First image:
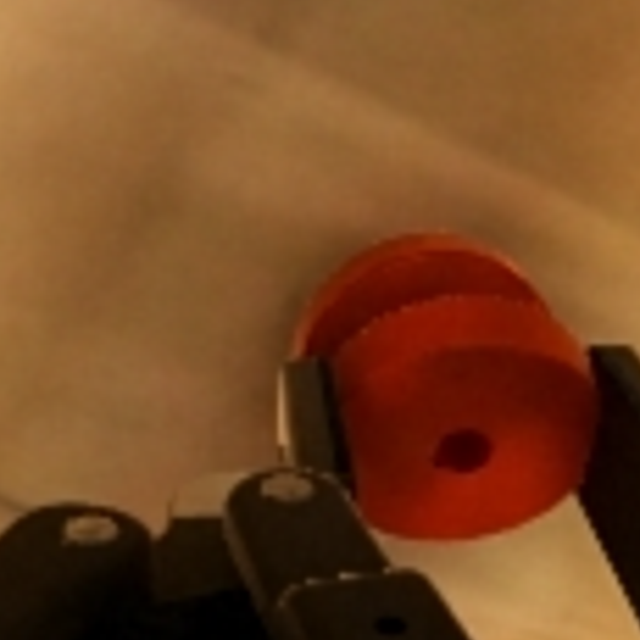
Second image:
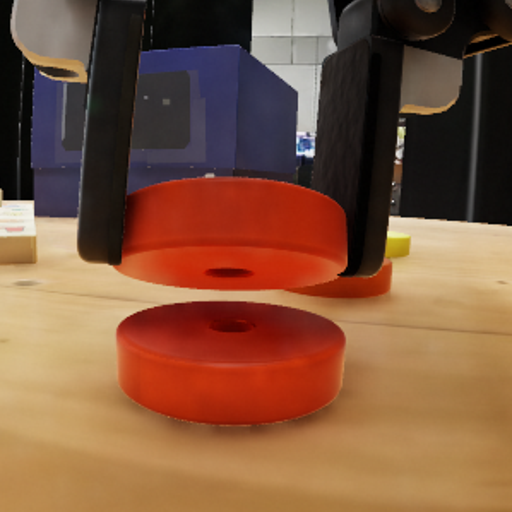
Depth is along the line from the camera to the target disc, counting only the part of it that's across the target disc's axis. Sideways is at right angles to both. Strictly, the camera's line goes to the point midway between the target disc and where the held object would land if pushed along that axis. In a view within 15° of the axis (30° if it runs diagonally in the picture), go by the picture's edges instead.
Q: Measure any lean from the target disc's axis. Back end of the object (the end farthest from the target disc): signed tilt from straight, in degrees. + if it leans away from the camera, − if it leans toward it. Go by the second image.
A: 21.2°
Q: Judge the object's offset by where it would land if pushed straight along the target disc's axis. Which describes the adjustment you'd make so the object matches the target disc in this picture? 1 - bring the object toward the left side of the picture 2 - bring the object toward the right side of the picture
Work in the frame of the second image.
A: 2
